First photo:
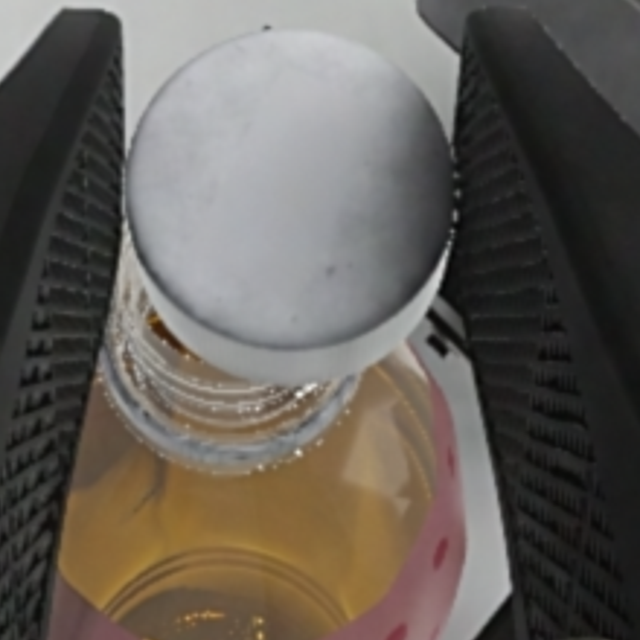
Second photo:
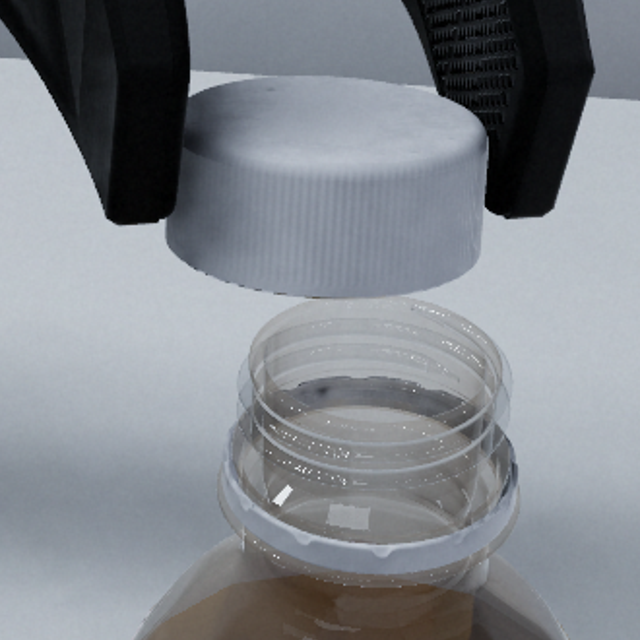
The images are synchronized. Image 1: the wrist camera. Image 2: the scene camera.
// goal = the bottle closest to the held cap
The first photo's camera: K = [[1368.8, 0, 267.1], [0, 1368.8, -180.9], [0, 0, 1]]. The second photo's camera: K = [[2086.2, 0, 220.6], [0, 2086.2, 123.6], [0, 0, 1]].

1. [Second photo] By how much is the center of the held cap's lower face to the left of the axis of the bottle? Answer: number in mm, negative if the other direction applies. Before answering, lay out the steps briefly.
Lower end at (322,242), bottle at (377,355)
Gap along the axis ≈ 12.2 mm
Pushed straight on, it lands at (317,350)
Its miss has a component of 60.5 px to the left
Scale that way ≈ 10.2 px/mm
Offset = 60.5 / 10.2 = 5.9 mm
=> 5.9
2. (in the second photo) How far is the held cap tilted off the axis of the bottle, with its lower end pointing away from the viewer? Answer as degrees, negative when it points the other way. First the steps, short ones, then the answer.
If it were straight, the held cap would be seen about 61° from end-on
It's seen about 70° from end-on
Its back end leans 70 - 61 = 9° away from the viewer, so its lower end points toward the viewer
=> -9
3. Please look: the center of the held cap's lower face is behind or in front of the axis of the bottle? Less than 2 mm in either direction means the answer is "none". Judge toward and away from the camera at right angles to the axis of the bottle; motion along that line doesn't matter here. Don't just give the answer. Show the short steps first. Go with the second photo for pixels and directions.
The second photo: lower end at (322,242), bottle at (377,355)
The first photo: lower end at (290,223), bottle at (231,264)
Let g be the gap along the axis, d the offset away from the second photo's camera, and s the offset to the right in the second photo
s ≈ -5.9 mm
In the second photo it looks 10.4 mm out along the axis: 0.84 g + 0.54 d + 0.01 s = 10.4
In the first photo it looks 3.9 mm out along the axis: 0.47 g - 0.85 d + 0.25 s = 3.9
Solving: g = 12.2 mm, d = 0.4 mm
=> none
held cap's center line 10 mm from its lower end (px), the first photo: (289,183)
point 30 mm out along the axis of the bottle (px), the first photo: (236,98)
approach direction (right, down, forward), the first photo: [-0.03, 0.72, 0.70]
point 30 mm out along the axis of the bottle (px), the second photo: (393,78)
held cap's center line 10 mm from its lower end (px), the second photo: (327,142)
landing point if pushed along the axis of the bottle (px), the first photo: (285,283)
